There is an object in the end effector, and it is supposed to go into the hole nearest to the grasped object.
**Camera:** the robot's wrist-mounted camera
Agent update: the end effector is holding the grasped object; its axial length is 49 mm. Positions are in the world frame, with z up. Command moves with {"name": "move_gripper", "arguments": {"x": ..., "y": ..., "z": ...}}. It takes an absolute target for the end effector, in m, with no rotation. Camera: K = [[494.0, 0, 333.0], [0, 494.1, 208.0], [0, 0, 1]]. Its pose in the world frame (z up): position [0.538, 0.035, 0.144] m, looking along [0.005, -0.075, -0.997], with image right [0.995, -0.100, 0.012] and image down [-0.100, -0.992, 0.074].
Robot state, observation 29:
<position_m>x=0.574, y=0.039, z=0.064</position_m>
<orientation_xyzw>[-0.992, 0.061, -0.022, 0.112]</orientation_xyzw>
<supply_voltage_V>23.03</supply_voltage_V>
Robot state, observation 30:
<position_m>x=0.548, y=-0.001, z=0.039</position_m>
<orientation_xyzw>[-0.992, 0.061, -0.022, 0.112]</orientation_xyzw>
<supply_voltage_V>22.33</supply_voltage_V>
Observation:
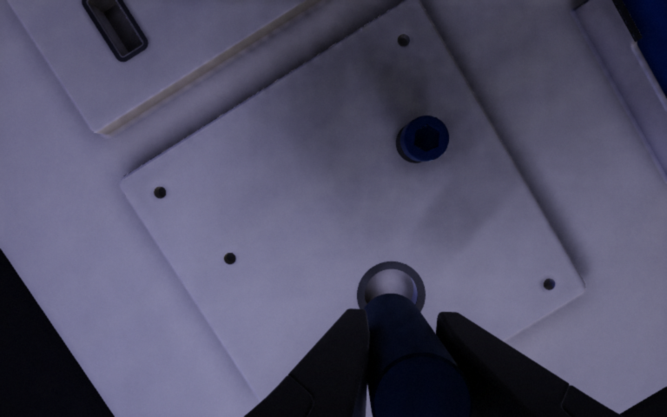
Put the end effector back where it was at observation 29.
{"name": "move_gripper", "arguments": {"x": 0.574, "y": 0.039, "z": 0.064}}
